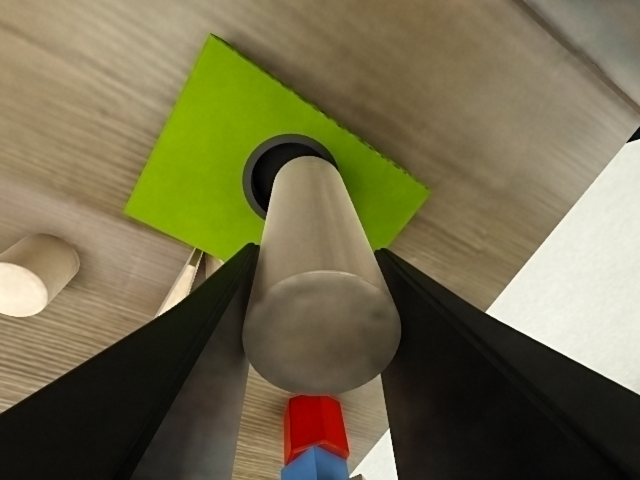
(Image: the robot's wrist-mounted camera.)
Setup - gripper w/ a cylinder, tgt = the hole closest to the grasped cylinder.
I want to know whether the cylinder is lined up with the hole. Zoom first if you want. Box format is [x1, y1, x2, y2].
[190, 30, 500, 340]
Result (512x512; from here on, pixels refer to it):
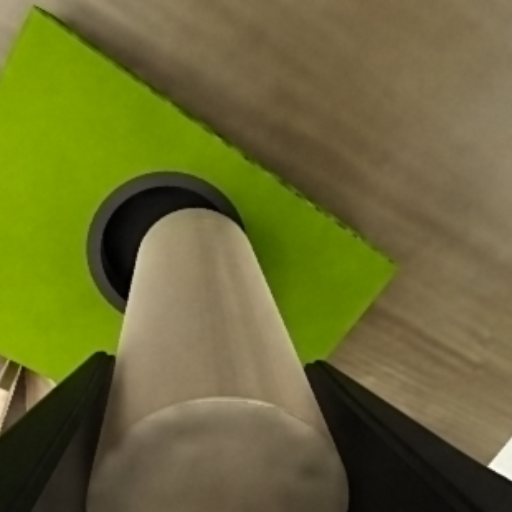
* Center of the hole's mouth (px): (168, 253)
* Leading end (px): (195, 266)
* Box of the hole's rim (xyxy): [100, 186, 233, 314]
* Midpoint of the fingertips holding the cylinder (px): (201, 374)
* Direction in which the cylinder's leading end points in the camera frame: [-0.06, -0.43, 0.90]
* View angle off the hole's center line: 18°
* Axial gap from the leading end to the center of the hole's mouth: 4.4 mm
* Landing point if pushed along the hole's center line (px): (194, 260)
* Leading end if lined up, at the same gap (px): (168, 259)
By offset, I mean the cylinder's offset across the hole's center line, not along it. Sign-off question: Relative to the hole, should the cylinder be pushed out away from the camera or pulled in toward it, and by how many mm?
In toward the camera, 3.2 mm
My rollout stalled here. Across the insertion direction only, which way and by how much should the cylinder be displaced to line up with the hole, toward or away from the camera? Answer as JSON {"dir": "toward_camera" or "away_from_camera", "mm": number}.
{"dir": "toward_camera", "mm": 3.2}
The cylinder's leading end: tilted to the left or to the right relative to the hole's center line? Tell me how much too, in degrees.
3° right
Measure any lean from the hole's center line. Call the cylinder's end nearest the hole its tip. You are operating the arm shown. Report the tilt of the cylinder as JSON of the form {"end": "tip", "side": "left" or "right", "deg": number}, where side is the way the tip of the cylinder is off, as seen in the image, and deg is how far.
{"end": "tip", "side": "right", "deg": 3}
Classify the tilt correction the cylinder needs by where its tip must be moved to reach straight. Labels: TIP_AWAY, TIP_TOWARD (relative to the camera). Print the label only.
TIP_TOWARD
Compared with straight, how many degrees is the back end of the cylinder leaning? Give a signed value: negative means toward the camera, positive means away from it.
-2°
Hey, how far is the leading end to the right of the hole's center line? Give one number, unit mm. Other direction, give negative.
+6.1
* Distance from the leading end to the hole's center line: 6.9 mm
